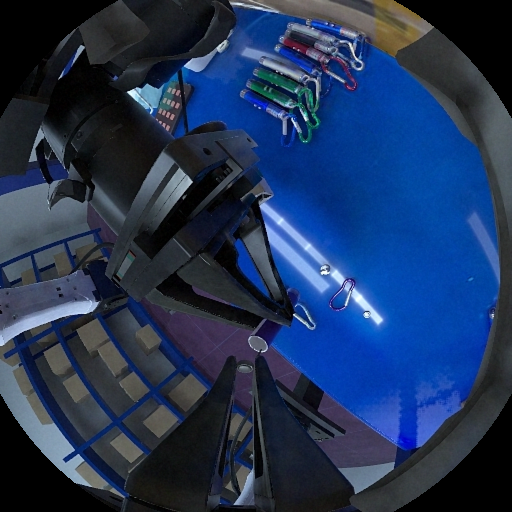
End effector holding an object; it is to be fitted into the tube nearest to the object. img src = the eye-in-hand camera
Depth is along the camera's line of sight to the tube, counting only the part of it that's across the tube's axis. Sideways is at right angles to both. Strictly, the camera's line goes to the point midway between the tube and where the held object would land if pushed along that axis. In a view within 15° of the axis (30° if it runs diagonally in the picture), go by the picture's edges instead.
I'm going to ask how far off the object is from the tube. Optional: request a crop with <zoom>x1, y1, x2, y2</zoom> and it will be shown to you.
<zoom>220, 280, 320, 380</zoom>
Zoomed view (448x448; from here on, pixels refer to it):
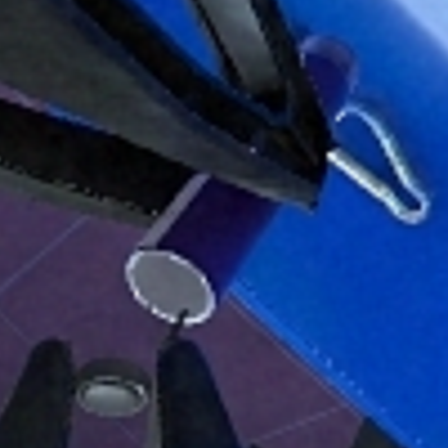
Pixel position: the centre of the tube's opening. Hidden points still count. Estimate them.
(169, 287)
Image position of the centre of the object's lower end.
(112, 377)
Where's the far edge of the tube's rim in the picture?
(154, 307)
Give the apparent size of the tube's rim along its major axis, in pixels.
86 px
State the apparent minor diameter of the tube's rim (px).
52 px
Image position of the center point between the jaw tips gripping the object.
(115, 370)
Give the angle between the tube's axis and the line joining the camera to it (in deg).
52 degrees
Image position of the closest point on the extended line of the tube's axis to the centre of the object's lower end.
(113, 358)
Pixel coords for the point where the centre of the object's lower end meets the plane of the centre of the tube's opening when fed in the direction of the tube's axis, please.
(167, 307)
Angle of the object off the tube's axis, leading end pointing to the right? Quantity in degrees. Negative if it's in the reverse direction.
-26
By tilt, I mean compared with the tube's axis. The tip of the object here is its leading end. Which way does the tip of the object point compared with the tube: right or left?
Left
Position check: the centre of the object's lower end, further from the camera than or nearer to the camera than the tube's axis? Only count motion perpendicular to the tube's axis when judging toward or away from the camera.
further
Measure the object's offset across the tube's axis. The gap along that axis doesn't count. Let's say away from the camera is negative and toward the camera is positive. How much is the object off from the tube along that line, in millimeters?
-3.7 mm
